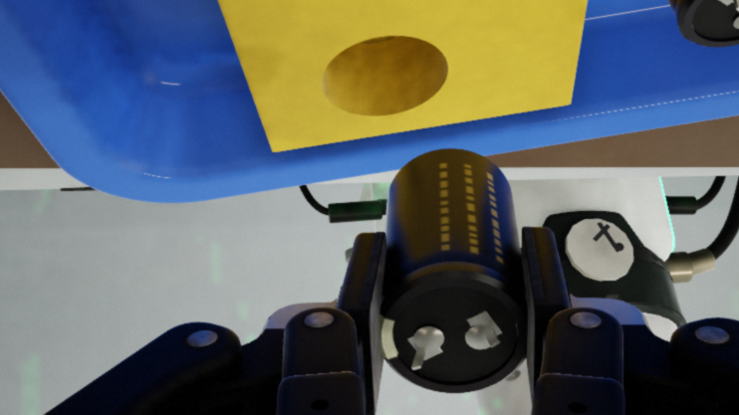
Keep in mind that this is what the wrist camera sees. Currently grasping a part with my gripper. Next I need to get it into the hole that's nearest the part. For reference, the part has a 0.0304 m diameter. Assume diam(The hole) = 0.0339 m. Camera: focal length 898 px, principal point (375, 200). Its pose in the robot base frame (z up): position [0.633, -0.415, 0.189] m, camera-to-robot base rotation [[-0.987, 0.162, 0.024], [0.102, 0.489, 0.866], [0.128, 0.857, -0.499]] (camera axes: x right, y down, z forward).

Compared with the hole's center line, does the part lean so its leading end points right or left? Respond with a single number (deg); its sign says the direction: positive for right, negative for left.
5
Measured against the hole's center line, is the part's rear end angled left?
Yes
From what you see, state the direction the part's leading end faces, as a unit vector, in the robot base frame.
[-0.11, 0.51, -0.86]
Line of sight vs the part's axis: 30°
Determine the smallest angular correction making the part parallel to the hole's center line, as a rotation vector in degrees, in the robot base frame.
[-30, -7, 0]
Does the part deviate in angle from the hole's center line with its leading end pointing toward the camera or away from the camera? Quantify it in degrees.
Away, 31°
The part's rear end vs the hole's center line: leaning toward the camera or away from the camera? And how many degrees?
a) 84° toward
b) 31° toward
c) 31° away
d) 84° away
b
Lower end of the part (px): (449, 202)
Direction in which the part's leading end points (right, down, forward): [0.05, -0.50, 0.86]
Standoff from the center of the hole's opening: 40.4 mm
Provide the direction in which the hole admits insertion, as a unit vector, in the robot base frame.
[0.00, 0.00, -1.00]
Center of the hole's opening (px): (385, 78)
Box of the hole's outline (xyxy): [322, 35, 448, 116]
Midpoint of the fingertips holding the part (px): (454, 272)
